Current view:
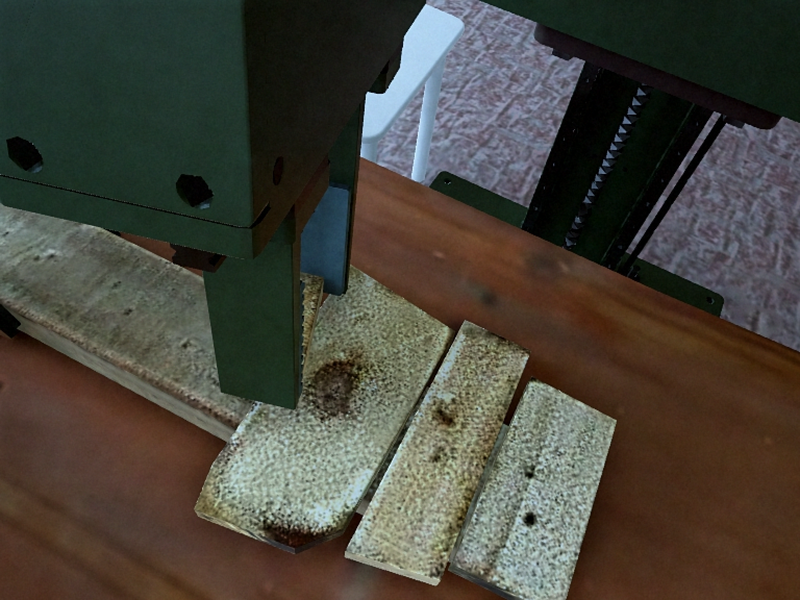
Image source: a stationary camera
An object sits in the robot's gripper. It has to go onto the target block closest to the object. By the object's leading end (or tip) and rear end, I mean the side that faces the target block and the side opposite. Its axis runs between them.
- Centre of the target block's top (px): [335, 397]
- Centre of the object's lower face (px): [289, 335]
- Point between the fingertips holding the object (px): [290, 333]
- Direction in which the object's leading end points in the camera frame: [-0.14, 0.75, 0.64]
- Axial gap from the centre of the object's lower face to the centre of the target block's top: 10.4 mm
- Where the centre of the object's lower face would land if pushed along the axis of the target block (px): [290, 350]
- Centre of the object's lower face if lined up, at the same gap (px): [335, 384]

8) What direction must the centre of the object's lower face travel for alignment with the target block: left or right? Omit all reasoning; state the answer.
Right

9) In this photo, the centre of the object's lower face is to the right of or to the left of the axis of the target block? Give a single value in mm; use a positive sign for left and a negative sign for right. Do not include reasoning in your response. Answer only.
14.9

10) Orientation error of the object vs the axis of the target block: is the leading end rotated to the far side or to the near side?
Near side

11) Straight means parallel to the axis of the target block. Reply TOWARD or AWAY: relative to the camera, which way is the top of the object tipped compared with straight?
AWAY

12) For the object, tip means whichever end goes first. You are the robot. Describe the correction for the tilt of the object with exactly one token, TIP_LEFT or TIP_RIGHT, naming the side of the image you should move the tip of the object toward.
TIP_RIGHT

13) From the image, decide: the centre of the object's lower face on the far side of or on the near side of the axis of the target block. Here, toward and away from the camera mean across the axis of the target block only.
Far side
